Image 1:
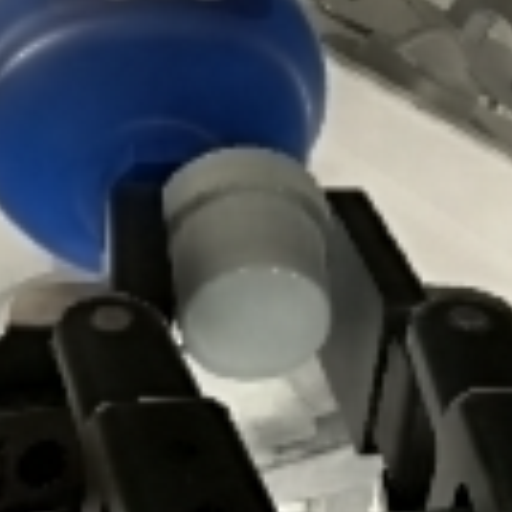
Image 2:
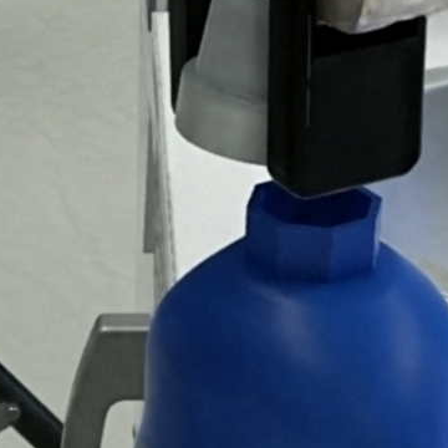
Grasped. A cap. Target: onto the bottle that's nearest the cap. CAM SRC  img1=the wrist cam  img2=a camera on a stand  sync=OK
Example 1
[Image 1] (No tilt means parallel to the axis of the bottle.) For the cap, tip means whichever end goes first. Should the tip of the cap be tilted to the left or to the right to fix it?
The tip should be tilted to the left.
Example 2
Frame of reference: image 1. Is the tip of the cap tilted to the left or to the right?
The tip is tilted to the right.
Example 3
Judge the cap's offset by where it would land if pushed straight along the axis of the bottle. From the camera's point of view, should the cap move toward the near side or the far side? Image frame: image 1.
Toward the far side.
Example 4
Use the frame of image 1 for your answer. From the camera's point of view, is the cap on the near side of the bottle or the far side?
The near side.
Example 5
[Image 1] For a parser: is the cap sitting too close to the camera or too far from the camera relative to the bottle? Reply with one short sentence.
It is too close to the camera.
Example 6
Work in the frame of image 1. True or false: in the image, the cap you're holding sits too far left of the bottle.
False
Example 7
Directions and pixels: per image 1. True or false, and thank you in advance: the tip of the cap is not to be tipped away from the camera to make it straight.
False
